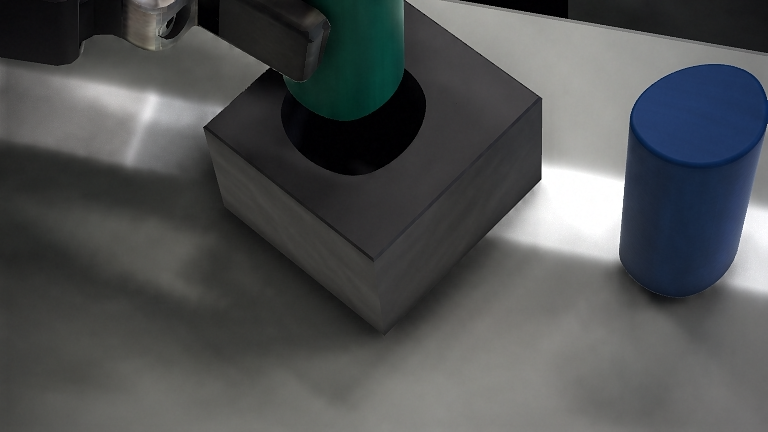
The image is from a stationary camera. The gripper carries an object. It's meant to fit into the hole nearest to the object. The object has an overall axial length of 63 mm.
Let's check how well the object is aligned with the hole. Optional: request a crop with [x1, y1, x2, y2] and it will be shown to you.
[240, 0, 500, 260]
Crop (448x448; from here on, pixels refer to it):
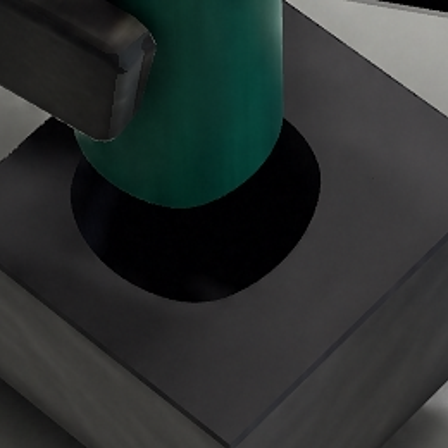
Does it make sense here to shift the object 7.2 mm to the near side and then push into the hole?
No. Swing the object's upper end 3 degrees left and 3 degrees to the near side, pivoting on its bottom. Then make that move, and push it straight in.
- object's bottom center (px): [178, 125]
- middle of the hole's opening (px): [195, 194]
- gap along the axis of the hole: 6.0 mm
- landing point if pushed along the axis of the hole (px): [182, 150]
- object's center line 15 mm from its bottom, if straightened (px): [168, 60]
